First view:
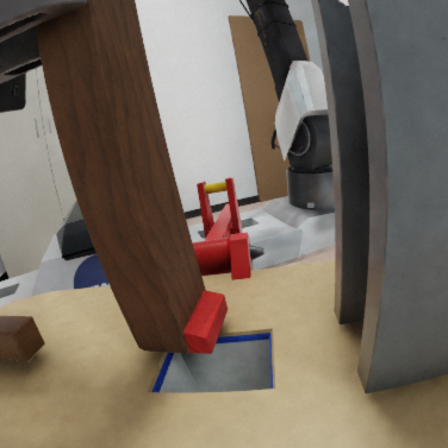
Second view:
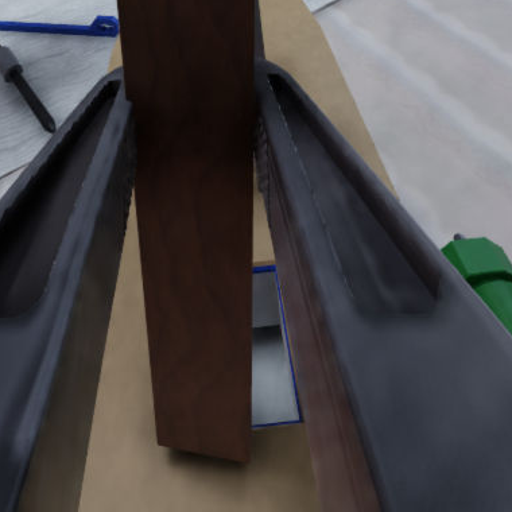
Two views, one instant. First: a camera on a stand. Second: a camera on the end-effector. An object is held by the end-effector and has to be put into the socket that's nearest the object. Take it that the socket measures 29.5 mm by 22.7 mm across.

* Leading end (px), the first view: x=186, y=330
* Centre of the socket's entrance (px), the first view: x=214, y=359
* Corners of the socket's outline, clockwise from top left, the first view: x=171, y=336, x=271, y=329, x=274, y=387, x=148, y=391
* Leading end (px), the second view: x=207, y=385
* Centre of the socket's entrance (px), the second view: x=245, y=335
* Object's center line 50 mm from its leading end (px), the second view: x=202, y=249
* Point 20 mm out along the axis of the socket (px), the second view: x=238, y=285
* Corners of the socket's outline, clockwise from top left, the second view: x=200, y=269, x=276, y=260, x=304, y=422, x=205, y=433
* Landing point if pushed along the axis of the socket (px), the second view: x=209, y=392
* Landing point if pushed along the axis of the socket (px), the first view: x=189, y=338

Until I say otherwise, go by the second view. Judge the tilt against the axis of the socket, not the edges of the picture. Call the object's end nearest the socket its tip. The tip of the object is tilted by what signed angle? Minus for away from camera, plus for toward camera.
-2°

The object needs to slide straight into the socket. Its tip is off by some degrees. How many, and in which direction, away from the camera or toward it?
2 degrees, away from the camera.

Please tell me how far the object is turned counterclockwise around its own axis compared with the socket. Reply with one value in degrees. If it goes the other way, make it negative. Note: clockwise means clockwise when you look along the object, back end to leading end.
-8

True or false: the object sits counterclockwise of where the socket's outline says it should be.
False.

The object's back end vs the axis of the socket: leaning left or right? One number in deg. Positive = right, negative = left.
+5

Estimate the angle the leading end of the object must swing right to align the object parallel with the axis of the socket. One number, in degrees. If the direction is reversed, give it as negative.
+5

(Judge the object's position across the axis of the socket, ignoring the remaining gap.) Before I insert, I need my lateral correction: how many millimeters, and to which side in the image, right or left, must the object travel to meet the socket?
12 mm, right

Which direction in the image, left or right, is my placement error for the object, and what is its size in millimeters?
Left, 12 mm

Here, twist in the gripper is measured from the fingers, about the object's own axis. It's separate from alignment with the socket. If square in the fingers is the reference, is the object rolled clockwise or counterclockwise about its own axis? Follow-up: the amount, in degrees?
Clockwise, 8 deg

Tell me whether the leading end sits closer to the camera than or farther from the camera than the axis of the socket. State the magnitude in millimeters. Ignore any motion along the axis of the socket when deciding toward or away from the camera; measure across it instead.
Closer, 8 mm

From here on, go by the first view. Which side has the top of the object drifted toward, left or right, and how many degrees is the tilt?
Left, 3°

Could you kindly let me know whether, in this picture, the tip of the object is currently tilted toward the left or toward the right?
The tip is tilted toward the right.
